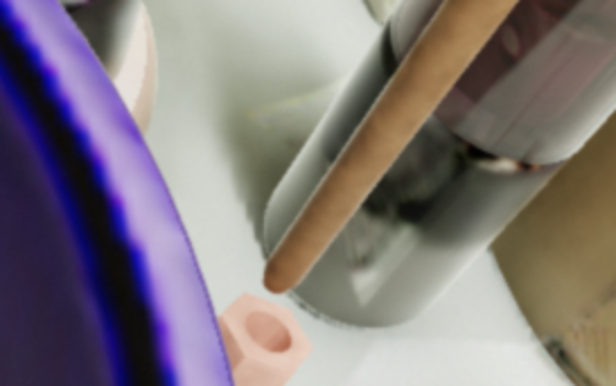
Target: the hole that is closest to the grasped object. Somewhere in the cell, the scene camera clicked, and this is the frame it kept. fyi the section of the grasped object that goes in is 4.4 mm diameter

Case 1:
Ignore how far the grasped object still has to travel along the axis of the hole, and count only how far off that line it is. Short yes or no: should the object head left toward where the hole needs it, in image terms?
No

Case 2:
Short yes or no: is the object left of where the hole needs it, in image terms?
Yes

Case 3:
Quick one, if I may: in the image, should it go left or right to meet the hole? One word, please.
right

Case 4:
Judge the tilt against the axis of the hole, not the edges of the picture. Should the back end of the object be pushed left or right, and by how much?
Right, 4°

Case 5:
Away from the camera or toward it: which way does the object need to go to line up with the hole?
toward

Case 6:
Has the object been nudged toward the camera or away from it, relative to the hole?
Away from it

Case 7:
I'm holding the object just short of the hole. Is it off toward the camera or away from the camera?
It's off away from the camera.

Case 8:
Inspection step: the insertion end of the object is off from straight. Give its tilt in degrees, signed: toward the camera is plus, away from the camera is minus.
-8°

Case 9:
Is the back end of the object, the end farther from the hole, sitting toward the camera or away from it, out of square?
Toward the camera
